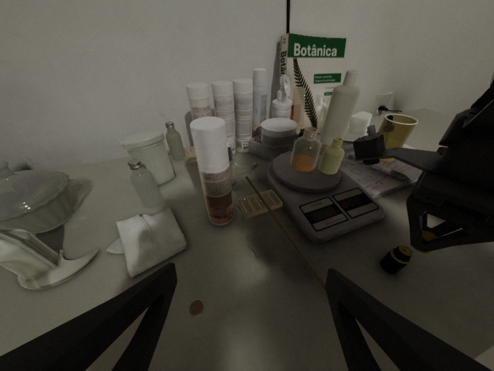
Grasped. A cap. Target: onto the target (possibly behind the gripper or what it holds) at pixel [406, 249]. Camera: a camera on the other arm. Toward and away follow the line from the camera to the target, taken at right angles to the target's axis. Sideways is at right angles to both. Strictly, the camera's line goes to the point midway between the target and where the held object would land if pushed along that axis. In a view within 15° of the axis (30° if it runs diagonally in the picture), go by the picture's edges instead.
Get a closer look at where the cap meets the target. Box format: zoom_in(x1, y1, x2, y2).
zoom_in(370, 200, 470, 300)
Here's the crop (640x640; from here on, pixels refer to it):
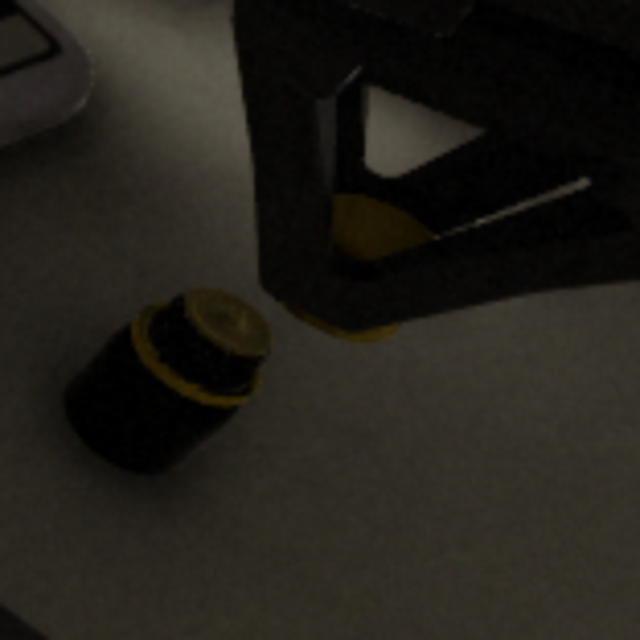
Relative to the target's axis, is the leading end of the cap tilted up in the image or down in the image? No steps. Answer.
down
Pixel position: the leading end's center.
[325, 292]
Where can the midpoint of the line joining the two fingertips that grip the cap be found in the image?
[319, 269]
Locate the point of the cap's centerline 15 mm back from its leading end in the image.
[369, 245]
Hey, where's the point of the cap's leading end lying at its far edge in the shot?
[352, 266]
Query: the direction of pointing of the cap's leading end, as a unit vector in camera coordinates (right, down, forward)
[0.04, 0.78, 0.62]
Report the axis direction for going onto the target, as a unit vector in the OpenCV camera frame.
[0.01, 0.76, 0.65]
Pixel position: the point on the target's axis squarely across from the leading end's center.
[289, 262]
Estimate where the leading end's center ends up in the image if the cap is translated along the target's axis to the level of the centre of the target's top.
[270, 342]
